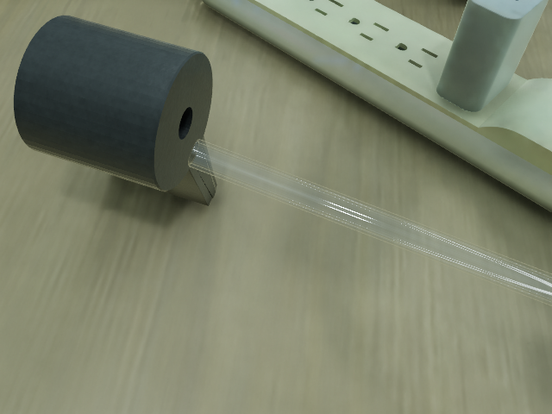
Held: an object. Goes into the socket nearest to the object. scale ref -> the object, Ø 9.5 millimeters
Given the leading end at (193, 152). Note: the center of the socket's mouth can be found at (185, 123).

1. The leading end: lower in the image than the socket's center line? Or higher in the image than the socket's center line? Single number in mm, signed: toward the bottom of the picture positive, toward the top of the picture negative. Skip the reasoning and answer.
+8.3
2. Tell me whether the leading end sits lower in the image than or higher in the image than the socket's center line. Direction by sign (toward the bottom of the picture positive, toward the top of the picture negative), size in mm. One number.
+8.3
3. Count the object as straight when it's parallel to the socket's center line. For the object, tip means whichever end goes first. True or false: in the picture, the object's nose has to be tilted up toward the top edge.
False
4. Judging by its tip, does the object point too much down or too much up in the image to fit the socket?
up
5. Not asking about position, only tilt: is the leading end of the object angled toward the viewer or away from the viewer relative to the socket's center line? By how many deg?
toward, 6 degrees
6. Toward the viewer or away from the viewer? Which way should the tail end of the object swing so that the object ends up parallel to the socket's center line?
toward
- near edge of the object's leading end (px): (190, 152)
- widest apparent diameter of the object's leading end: 29 px
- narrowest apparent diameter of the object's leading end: 6 px
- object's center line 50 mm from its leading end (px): (338, 208)
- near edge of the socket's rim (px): (180, 121)
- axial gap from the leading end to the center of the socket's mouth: 5.0 mm
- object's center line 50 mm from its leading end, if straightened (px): (342, 197)
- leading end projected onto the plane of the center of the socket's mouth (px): (179, 148)
